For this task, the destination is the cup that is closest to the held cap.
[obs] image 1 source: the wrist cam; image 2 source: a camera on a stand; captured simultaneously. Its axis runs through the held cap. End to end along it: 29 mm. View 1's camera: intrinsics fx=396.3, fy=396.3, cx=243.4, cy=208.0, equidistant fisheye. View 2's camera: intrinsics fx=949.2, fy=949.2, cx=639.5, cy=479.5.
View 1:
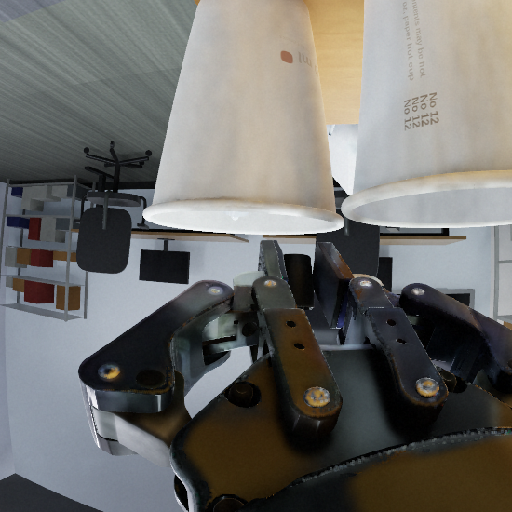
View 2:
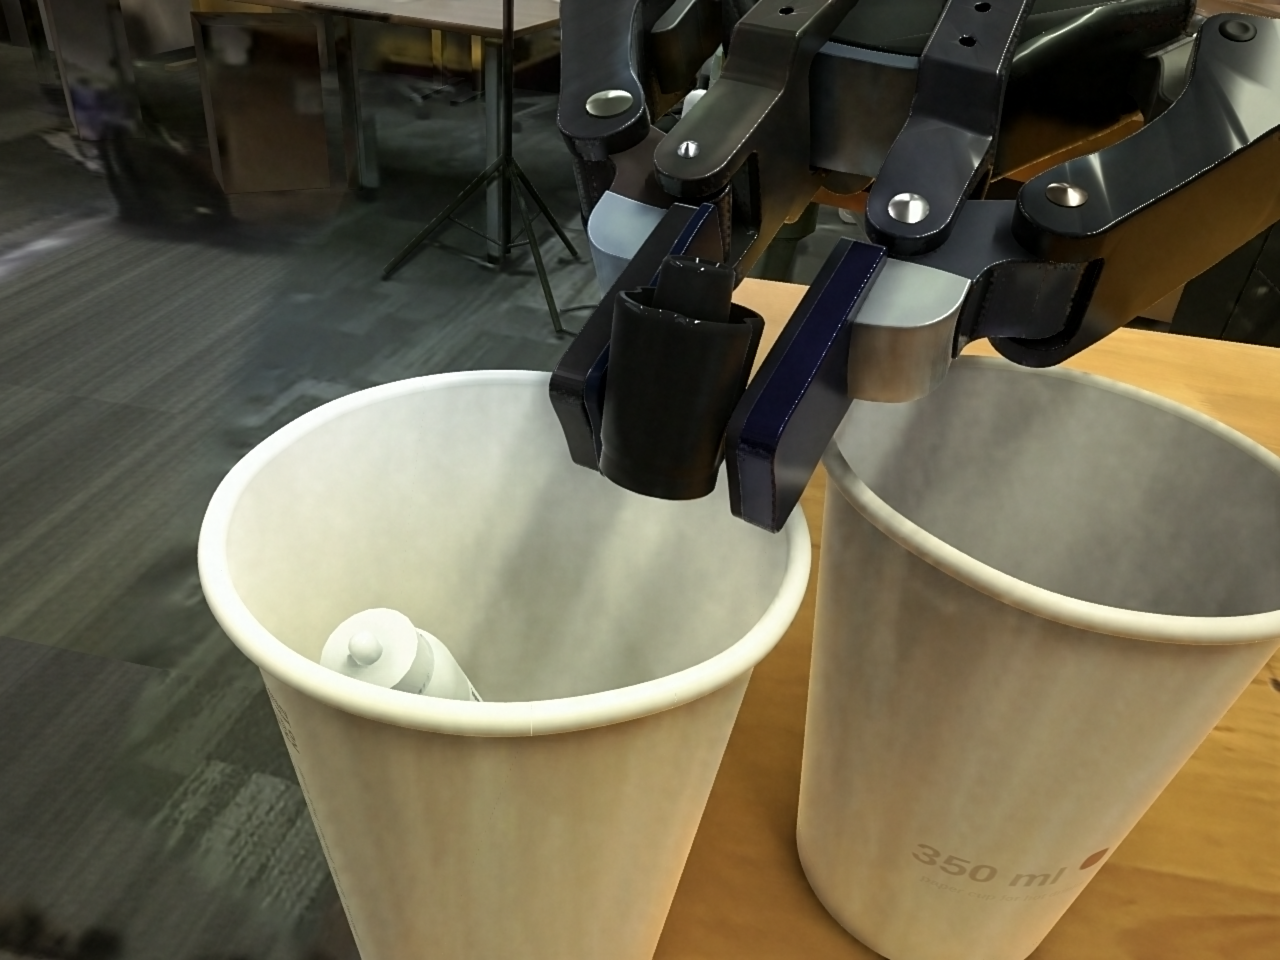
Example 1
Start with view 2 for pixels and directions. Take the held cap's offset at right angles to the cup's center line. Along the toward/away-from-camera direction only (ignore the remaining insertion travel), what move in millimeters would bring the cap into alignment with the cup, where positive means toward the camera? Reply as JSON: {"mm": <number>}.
{"mm": -13}
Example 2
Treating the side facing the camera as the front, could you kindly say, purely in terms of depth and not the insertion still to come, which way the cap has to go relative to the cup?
Toward the back
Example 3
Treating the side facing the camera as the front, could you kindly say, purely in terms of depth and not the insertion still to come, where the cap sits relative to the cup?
In front of it
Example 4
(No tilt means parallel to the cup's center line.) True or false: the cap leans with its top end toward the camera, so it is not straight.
False
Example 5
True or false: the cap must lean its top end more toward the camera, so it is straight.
True
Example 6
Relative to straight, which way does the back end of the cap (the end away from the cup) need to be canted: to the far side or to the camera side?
Camera side
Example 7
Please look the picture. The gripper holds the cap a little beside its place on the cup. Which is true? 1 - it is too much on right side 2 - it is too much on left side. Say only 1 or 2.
1
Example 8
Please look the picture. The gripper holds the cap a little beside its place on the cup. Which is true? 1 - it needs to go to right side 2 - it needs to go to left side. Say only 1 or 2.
2
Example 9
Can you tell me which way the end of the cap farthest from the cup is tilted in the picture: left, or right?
Right
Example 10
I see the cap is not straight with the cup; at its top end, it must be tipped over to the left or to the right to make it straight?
It must be tipped to the left.
